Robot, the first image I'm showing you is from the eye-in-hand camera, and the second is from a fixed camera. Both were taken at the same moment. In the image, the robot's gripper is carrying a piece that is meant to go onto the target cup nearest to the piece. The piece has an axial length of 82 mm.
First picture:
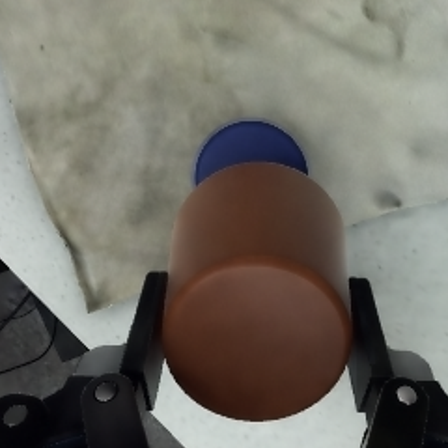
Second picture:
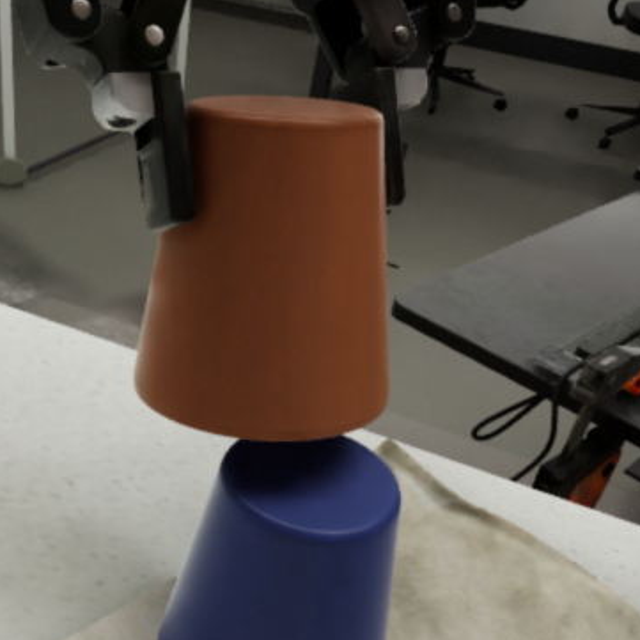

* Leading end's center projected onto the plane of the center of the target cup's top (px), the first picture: (259, 244)
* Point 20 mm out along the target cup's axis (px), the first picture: (251, 178)
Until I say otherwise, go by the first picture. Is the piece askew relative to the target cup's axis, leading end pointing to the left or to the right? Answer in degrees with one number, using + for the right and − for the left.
1
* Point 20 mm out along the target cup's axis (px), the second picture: (325, 419)
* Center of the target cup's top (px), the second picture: (311, 474)
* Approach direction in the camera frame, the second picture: [-0.09, 0.79, 0.60]
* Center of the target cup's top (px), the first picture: (252, 178)
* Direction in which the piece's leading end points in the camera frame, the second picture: [-0.03, 0.89, 0.45]
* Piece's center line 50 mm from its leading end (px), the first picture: (258, 296)
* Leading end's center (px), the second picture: (259, 386)
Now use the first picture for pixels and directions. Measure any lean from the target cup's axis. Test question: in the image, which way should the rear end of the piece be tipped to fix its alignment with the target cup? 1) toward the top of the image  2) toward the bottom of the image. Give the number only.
1
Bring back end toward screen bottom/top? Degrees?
Toward screen top, 11°
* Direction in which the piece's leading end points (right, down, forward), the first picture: [-0.04, -0.33, 0.94]
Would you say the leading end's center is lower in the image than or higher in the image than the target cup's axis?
Lower
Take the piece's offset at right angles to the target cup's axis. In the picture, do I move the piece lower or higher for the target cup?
Move it higher in the picture.
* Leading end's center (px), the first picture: (259, 247)
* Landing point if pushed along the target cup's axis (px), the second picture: (253, 417)
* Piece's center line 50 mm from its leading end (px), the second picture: (273, 224)
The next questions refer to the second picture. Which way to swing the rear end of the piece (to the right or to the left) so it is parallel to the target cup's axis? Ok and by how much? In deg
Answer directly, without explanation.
Right, 5°
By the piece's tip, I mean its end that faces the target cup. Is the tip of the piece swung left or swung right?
It's swung right.
